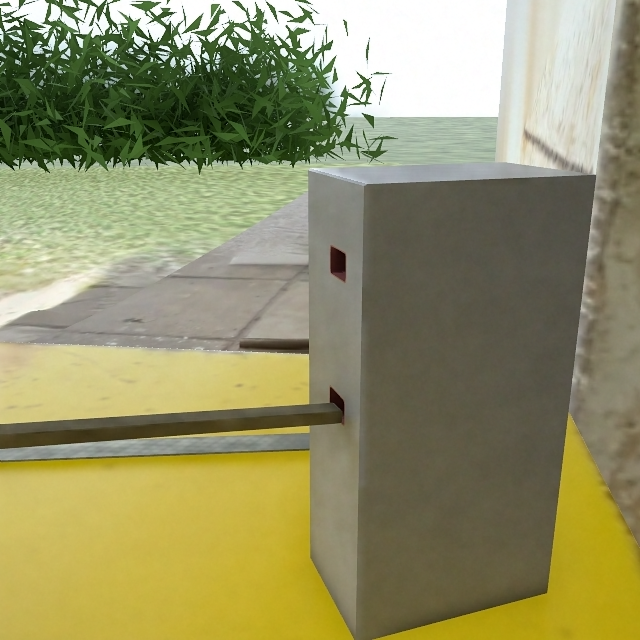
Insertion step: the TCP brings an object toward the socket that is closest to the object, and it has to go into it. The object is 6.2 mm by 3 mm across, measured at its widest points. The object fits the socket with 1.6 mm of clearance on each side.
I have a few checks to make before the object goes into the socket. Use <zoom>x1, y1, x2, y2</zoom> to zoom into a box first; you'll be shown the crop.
<zoom>220, 330, 390, 500</zoom>
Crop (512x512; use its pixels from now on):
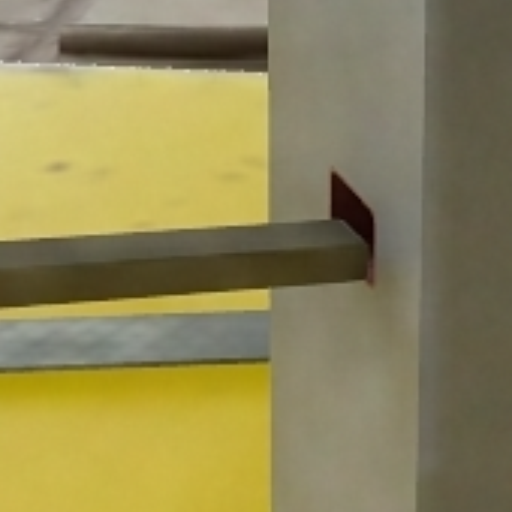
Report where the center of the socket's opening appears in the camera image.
(351, 227)
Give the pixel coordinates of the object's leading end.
(356, 249)
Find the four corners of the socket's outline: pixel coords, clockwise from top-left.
(331, 167), (374, 214), (373, 289), (330, 239)
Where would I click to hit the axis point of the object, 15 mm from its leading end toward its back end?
(163, 262)
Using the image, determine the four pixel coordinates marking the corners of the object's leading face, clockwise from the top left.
(342, 216), (372, 244), (369, 283), (340, 253)
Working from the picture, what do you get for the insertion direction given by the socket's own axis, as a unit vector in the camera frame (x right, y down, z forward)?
[0.94, -0.10, 0.32]
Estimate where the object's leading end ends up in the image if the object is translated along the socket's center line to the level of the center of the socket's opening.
(367, 247)
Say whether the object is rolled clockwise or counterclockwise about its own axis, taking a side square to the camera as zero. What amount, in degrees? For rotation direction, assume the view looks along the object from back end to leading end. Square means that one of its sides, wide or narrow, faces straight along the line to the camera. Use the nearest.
Clockwise, 21.7°
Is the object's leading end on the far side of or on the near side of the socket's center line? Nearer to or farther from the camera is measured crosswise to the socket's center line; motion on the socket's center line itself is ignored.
Near side
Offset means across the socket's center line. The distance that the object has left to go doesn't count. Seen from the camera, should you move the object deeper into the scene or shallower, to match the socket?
Deeper
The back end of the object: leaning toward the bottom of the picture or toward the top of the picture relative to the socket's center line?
Up
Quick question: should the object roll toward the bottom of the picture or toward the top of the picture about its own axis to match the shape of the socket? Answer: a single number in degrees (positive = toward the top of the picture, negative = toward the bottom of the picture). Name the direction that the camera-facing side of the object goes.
-3.4
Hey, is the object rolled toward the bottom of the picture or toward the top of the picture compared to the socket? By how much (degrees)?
Up, 3.4°
